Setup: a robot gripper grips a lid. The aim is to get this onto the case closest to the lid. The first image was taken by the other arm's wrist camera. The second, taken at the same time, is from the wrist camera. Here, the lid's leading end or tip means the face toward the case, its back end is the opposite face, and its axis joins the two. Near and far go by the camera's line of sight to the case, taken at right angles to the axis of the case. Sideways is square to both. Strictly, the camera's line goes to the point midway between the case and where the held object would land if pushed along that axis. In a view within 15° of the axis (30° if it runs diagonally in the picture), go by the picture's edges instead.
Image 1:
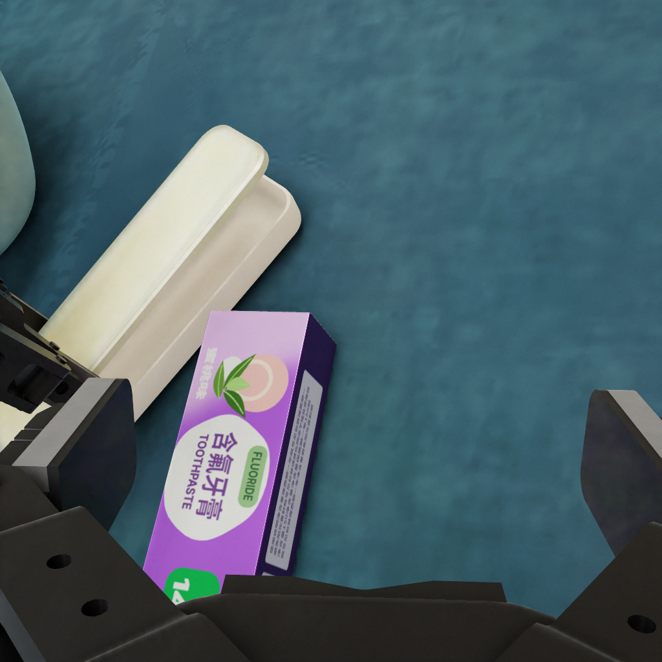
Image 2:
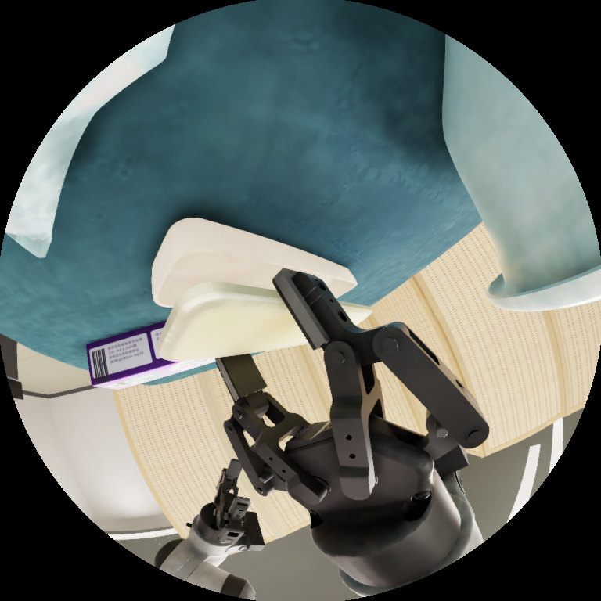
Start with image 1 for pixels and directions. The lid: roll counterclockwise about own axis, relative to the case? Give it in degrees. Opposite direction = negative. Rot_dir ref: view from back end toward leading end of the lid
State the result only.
-2
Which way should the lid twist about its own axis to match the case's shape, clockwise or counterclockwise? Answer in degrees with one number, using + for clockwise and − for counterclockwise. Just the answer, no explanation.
-2
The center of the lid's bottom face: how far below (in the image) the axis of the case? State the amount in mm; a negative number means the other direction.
+0.2
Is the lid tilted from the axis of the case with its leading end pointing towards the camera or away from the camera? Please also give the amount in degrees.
Towards, 8°
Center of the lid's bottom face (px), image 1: (124, 291)
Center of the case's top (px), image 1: (152, 313)
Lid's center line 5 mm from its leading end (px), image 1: (117, 286)
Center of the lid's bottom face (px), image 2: (307, 322)
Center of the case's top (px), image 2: (293, 290)
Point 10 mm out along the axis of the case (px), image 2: (298, 302)
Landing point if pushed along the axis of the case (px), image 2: (293, 290)
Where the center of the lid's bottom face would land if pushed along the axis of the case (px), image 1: (151, 313)
